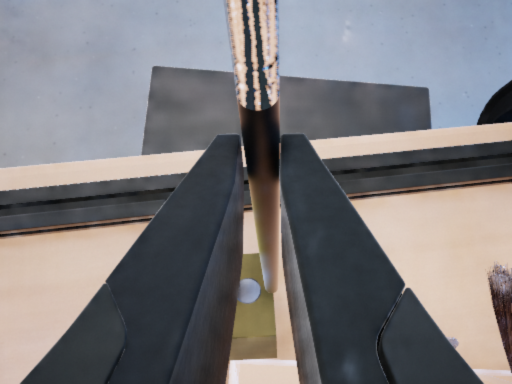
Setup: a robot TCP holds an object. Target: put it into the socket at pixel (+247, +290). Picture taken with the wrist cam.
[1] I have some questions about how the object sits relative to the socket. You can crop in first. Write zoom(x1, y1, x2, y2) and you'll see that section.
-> zoom(230, 210, 350, 330)
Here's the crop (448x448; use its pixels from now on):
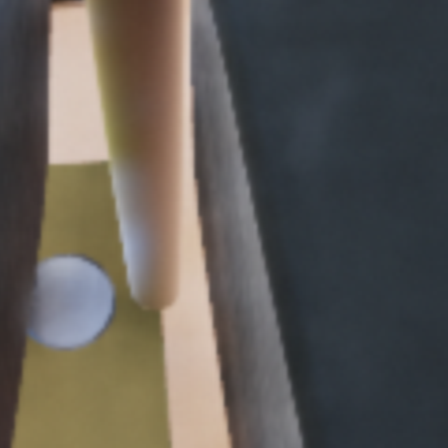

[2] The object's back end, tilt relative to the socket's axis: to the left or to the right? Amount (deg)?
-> 1 degree left

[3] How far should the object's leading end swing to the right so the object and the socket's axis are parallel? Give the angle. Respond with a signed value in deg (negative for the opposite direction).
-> -1

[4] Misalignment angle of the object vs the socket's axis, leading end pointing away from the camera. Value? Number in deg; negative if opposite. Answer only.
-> 4

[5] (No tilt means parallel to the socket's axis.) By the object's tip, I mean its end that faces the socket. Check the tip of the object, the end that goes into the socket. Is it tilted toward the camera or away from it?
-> Away from it
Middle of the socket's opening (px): (66, 300)
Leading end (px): (156, 288)
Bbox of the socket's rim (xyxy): [21, 257, 111, 345]
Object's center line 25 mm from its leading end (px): (150, 210)
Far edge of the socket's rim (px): (61, 257)
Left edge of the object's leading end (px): (130, 292)
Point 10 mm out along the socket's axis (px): (59, 265)
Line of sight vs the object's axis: 14 degrees
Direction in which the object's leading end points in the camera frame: [0.05, 0.46, 0.89]
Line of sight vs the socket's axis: 19 degrees
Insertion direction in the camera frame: [0.05, 0.52, 0.85]
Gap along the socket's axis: 2.1 mm
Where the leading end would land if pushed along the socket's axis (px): (156, 295)
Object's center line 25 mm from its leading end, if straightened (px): (150, 189)
